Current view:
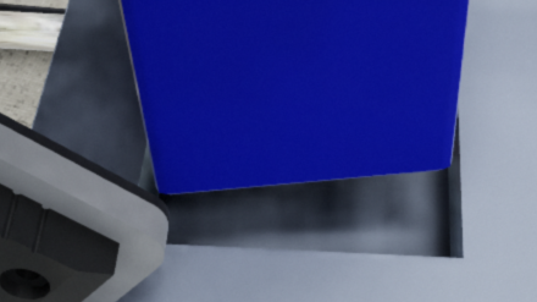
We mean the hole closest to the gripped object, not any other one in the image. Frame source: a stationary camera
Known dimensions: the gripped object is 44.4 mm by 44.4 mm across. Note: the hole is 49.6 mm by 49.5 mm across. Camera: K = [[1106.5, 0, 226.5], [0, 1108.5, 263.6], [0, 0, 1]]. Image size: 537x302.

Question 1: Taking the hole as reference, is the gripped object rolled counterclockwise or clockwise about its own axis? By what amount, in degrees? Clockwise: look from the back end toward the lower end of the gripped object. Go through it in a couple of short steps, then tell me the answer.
Across its lower end, its midline runs from [156, 97] to [429, 71]
Matched to the hole, that would run from [157, 83] to [431, 85]
So it's rolled about 8° counterclockwise
Final answer: 8° counterclockwise
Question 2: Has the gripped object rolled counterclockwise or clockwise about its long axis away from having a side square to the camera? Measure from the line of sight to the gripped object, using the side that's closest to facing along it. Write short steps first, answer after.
Across its lower end, its midline runs from [156, 97] to [429, 71]
Square to the camera, that would run from [156, 92] to [430, 76]
So it's rolled about 3° counterclockwise
Final answer: Counterclockwise
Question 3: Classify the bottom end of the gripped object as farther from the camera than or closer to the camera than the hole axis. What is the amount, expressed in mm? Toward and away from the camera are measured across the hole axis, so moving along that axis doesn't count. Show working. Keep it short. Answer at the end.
Lower end at [292, 84], hole at [302, 130]
Gap along the axis ≈ 2.4 mm
Pushed straight in, it lands at [292, 95]
Its miss has a component of 34.8 px farther from the camera
Scale that way ≈ 4.4 px/mm
Offset = 34.8 / 4.4 = 7.9 mm
Final answer: 7.9 mm farther
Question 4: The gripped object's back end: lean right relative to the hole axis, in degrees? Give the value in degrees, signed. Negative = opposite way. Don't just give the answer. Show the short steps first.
Lower end at [292, 84]
10 mm back along its center line: [289, 36]
If it were straight, that would be at [291, 36]
The difference has a component of 1.9 px left
At about 6.47 px/mm, that's 1.9 / 6.47 = 0.3 mm
Its back end leans asin(0.3 / 10) = 2° that way, so its lower end points right
Final answer: -2
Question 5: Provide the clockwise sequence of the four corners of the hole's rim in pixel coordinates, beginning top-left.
[169, 23], [456, 30], [465, 260], [125, 244]
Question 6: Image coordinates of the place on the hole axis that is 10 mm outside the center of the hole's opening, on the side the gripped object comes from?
[302, 83]
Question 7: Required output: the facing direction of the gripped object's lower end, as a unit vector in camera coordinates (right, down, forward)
[0.08, 0.61, 0.79]
